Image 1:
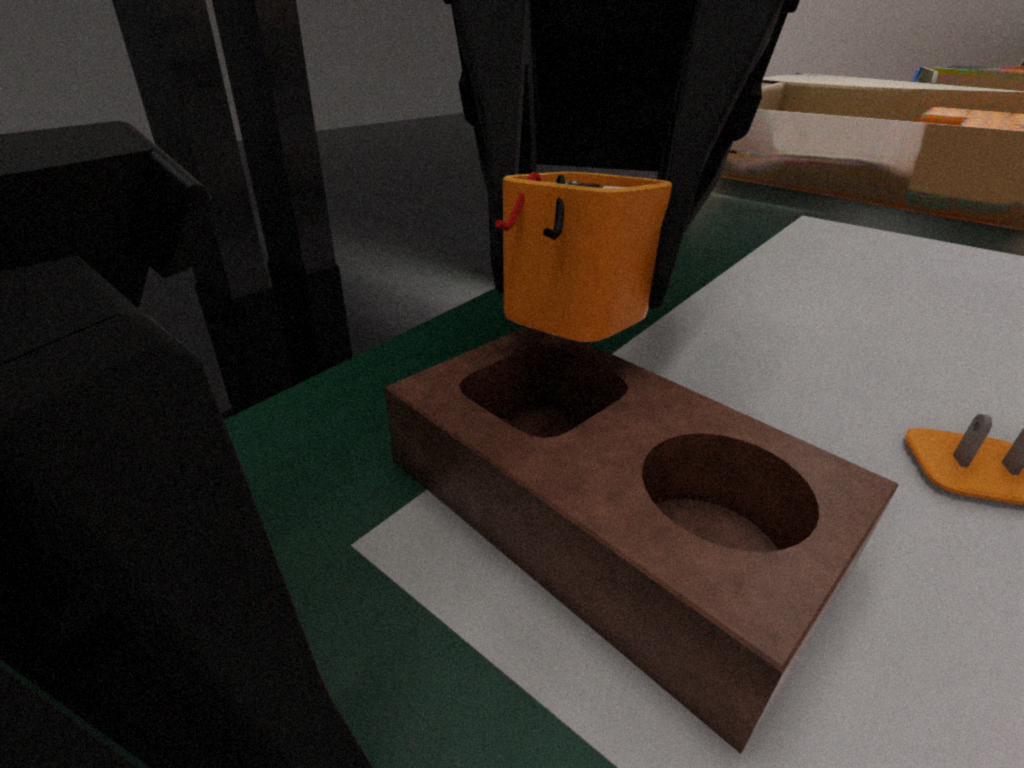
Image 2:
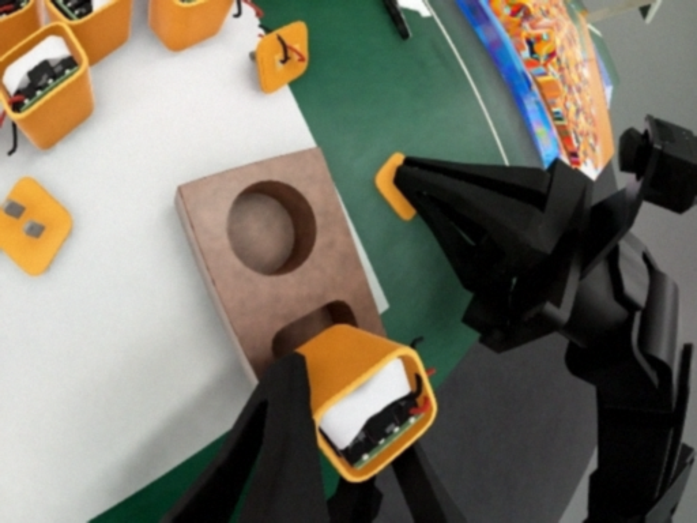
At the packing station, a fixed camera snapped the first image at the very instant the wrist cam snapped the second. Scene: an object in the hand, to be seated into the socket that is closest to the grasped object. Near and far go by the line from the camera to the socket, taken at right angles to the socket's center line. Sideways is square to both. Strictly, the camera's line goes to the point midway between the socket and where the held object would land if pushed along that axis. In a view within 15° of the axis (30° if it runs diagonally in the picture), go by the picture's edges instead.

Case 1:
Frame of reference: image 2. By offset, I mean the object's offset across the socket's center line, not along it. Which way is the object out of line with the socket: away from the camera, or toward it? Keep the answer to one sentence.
It is out of line toward the camera.
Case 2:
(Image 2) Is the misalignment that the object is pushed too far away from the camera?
No
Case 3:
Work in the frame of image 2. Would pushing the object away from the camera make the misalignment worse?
No
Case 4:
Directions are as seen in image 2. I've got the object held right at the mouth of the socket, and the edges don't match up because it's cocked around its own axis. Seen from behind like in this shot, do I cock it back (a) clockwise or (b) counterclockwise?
a
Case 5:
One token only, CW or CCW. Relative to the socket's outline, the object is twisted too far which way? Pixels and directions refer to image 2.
CCW
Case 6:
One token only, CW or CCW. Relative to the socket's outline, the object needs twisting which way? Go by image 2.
CW
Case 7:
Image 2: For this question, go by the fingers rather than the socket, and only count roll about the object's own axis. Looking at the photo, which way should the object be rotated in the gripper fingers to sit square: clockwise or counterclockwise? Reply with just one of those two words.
counterclockwise
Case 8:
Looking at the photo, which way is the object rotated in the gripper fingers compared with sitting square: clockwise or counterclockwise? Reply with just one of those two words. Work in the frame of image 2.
clockwise
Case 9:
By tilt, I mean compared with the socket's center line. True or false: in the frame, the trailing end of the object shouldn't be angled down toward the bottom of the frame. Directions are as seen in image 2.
True
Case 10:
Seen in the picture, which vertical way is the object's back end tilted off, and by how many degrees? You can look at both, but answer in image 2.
Down, 7°
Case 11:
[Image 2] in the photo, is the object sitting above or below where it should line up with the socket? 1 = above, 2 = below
2
